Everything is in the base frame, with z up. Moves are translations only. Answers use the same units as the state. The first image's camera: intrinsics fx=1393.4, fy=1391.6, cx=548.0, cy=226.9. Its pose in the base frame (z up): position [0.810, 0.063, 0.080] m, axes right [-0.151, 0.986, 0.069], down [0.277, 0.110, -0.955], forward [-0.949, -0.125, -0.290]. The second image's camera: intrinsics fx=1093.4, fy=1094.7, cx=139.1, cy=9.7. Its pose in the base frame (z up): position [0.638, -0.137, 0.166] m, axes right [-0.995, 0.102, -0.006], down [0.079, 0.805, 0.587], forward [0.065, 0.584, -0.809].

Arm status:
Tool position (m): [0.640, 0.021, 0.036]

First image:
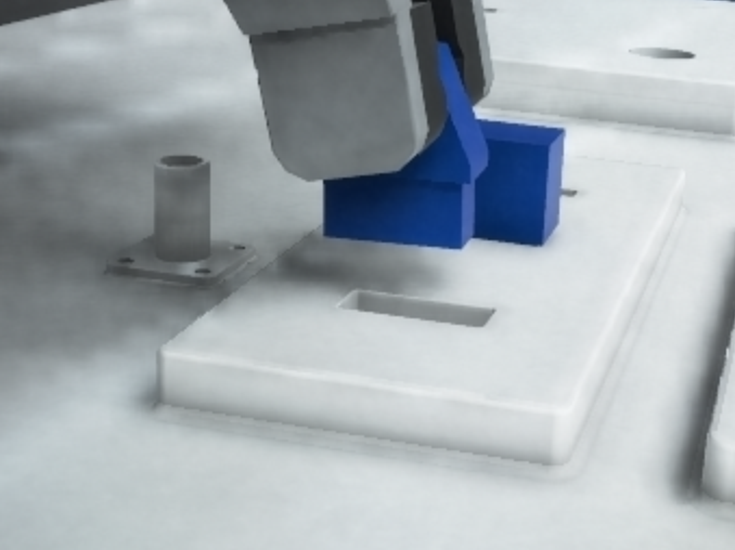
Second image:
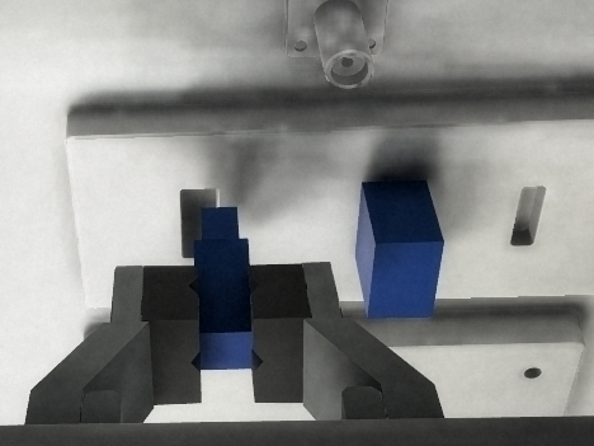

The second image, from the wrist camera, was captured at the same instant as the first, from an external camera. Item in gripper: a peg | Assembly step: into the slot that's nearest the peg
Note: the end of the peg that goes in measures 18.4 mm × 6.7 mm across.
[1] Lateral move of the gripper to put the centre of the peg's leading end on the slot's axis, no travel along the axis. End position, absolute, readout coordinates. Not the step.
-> [0.644, 0.025, 0.036]
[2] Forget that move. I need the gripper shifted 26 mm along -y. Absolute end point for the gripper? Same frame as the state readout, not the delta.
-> [0.640, -0.005, 0.036]
